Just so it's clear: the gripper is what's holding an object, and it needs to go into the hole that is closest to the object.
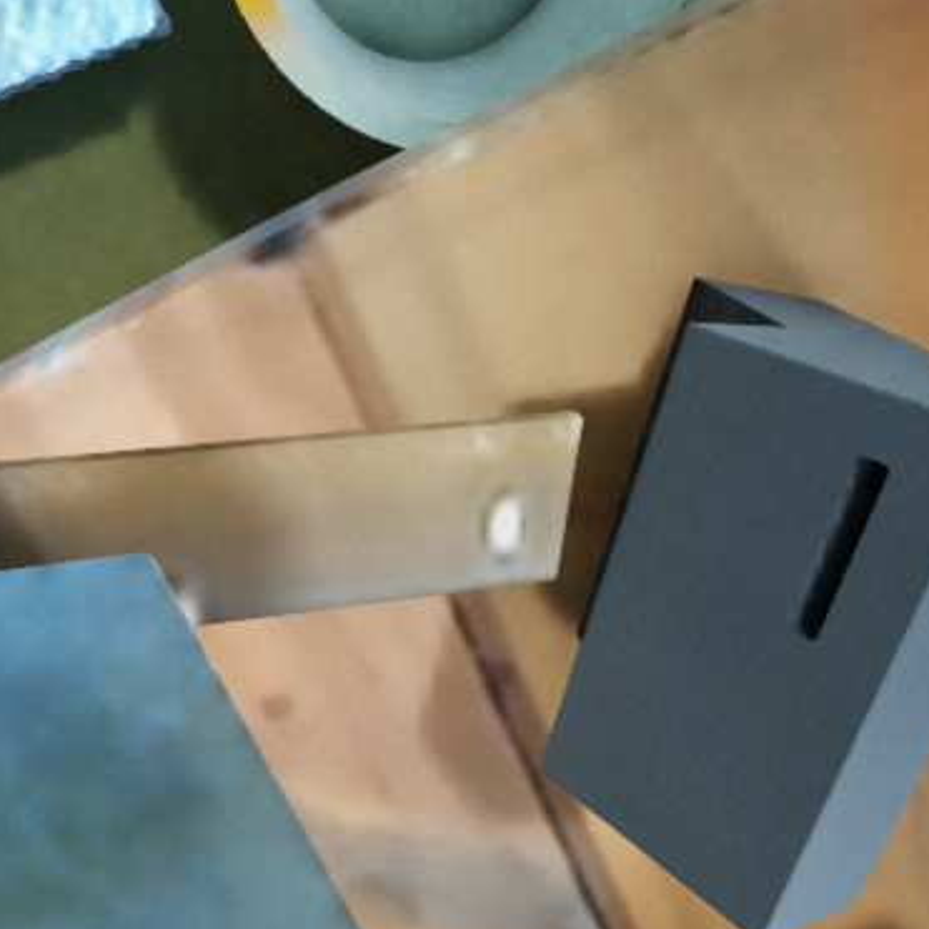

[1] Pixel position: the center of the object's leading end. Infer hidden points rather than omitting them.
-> [566, 497]
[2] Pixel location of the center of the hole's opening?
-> [835, 550]
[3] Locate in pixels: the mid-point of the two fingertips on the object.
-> [30, 810]
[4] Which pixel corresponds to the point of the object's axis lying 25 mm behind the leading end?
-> [340, 517]
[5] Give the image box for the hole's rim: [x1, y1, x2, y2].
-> [784, 453, 891, 643]
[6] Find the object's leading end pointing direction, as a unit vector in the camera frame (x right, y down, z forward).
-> [0.97, -0.10, 0.22]
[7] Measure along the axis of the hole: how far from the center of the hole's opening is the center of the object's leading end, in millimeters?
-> 22 mm
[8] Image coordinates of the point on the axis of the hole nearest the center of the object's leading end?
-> [703, 569]
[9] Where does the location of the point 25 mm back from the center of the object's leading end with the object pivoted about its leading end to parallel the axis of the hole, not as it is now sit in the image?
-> [383, 512]
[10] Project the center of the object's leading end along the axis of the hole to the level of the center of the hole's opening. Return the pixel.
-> [698, 487]
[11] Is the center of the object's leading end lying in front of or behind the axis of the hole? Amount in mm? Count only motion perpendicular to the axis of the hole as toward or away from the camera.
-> 16 mm behind
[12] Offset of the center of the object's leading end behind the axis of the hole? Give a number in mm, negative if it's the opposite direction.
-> 16
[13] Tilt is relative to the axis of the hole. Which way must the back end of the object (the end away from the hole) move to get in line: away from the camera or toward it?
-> Toward it
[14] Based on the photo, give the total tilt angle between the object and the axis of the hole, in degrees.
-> 20.4
